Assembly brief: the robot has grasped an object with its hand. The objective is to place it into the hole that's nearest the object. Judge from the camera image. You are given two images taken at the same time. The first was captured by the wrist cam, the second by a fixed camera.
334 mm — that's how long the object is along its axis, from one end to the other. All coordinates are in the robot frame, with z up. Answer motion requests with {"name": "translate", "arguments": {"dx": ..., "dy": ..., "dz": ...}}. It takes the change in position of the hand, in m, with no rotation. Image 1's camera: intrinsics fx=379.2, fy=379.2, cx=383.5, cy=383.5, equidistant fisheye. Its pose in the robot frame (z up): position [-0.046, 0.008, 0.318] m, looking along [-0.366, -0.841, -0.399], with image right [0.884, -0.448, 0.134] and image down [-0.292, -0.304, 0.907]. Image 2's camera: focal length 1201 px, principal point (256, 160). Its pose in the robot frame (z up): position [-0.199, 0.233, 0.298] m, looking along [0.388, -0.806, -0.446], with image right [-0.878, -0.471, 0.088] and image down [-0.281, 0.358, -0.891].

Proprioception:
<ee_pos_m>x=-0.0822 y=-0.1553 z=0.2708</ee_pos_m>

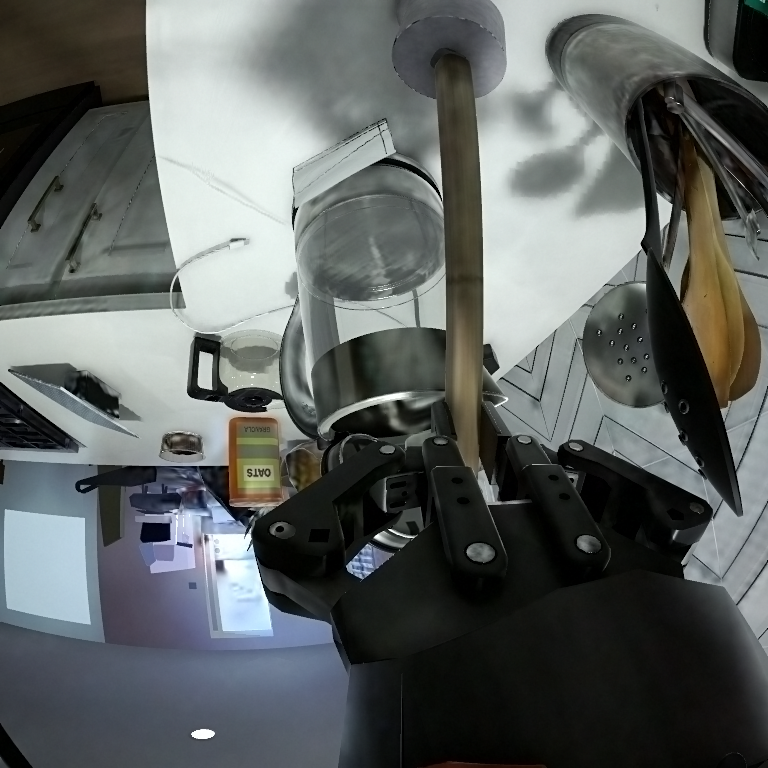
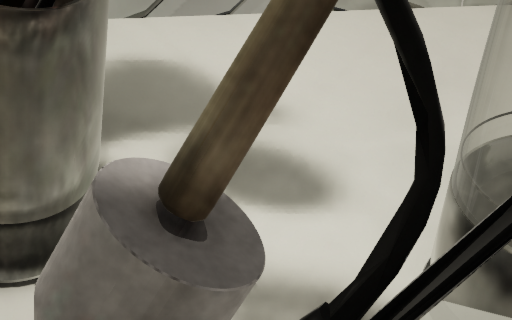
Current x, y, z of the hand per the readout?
x=-0.0822 y=-0.1553 z=0.2708
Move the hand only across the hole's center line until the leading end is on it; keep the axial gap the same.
{"name": "translate", "arguments": {"dx": -0.0026, "dy": -0.0012, "dz": -0.0013}}
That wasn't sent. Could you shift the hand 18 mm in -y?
{"name": "translate", "arguments": {"dx": 0.0000, "dy": -0.0180, "dz": 0.0000}}
